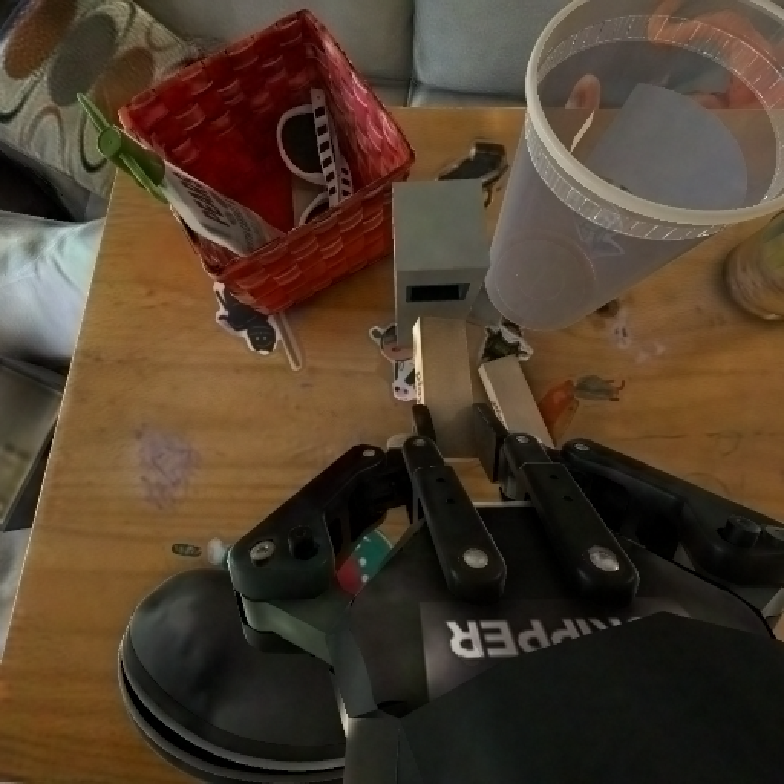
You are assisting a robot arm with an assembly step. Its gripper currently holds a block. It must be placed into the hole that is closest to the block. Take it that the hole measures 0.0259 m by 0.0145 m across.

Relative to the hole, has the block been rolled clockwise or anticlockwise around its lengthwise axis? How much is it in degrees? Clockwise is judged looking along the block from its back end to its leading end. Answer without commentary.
clockwise, 12°
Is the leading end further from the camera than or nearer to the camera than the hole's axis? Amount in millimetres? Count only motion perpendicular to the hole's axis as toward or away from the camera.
further, 15.4 mm
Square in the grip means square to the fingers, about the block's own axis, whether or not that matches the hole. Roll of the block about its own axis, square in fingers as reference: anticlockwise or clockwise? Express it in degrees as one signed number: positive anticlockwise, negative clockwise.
-10
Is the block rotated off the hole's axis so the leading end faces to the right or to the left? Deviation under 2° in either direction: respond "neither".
neither
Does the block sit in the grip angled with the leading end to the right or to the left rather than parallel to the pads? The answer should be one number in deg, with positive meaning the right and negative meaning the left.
0
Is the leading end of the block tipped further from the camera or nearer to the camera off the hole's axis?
further
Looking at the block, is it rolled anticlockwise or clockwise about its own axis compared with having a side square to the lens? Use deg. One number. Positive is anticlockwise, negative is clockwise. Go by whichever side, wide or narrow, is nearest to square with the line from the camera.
-20
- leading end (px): x=438, y=323
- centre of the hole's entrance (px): x=436, y=293
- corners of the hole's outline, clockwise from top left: x=411, y=287, x=464, y=284, x=459, y=299, x=410, y=301
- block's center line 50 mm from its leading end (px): x=444, y=411
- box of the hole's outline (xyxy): [410, 284, 464, 301]
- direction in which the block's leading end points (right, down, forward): [-0.02, -0.94, 0.34]
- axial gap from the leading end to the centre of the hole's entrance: 10.2 mm
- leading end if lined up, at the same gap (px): x=437, y=311
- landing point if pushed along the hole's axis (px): x=436, y=306
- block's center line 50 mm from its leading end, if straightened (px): x=444, y=414
